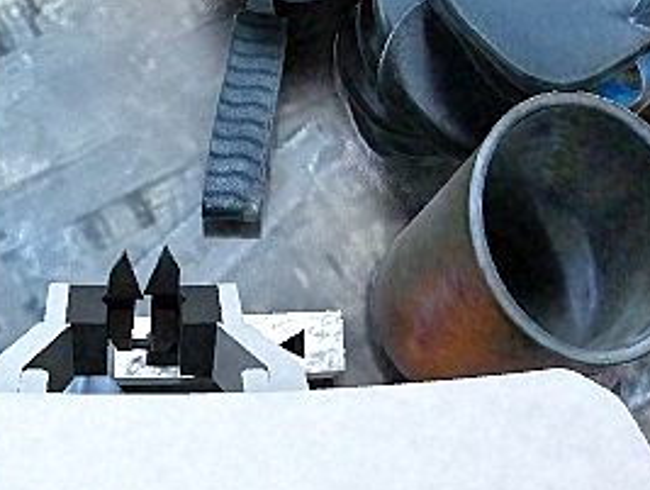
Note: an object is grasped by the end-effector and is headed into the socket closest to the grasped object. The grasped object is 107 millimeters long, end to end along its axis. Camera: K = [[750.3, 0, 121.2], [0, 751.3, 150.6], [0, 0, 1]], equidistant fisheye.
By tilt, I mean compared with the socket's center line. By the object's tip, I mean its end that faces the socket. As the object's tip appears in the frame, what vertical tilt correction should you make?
Tip tilted up

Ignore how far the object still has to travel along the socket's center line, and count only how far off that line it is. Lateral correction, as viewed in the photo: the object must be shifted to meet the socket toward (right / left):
Right

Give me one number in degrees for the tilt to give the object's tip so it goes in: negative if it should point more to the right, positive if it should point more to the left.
-3°

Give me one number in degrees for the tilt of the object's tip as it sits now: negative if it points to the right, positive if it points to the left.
+3°

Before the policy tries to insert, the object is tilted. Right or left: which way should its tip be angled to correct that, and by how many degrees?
Right, 3 degrees
